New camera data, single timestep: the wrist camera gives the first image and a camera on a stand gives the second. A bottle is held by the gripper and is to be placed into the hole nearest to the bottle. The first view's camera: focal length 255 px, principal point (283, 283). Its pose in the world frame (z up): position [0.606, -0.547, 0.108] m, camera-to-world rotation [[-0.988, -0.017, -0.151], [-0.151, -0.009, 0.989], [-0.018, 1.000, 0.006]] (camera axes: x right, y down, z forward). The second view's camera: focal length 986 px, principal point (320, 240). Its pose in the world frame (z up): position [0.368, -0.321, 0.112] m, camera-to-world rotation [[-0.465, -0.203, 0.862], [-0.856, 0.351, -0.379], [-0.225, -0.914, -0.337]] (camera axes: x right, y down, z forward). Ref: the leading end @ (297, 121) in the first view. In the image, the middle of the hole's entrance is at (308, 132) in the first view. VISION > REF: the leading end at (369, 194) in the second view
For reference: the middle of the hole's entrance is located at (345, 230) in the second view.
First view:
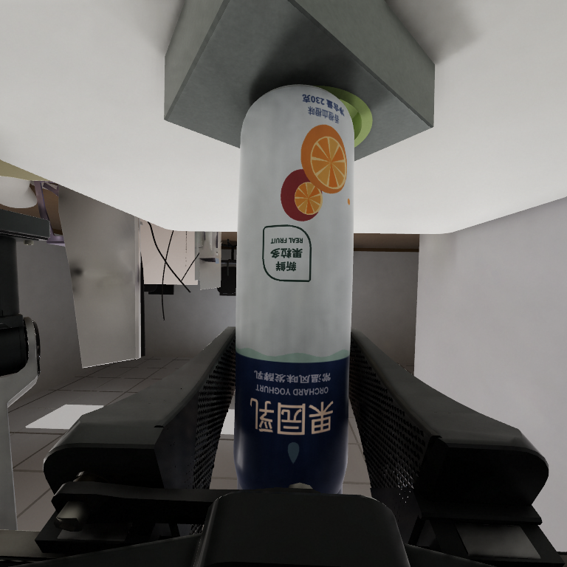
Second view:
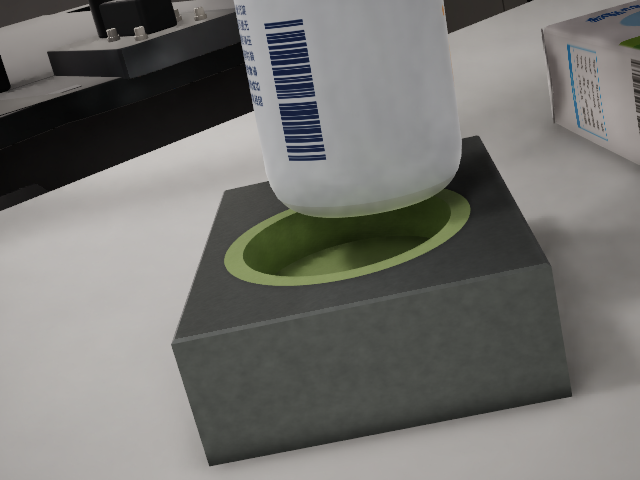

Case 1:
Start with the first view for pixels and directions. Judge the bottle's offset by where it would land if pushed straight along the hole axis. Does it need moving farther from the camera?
Yes.

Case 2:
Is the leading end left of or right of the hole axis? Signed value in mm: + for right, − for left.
-5.5

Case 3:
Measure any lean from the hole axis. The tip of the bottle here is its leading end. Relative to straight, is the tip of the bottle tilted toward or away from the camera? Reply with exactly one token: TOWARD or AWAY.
AWAY

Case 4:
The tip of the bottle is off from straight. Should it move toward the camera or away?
toward

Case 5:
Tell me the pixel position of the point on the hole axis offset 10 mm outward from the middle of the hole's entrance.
(308, 151)

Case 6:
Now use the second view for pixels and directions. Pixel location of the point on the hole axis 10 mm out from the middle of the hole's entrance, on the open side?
(336, 192)

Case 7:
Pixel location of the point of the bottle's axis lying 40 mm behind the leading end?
(344, 39)

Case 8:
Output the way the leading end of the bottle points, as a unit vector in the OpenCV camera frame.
[0.17, 0.94, 0.29]

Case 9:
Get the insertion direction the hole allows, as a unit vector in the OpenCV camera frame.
[0.23, 0.91, 0.34]

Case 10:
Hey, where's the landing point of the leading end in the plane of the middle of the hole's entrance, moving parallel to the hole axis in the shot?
(371, 206)

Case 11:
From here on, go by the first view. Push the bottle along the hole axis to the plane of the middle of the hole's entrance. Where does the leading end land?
(297, 113)
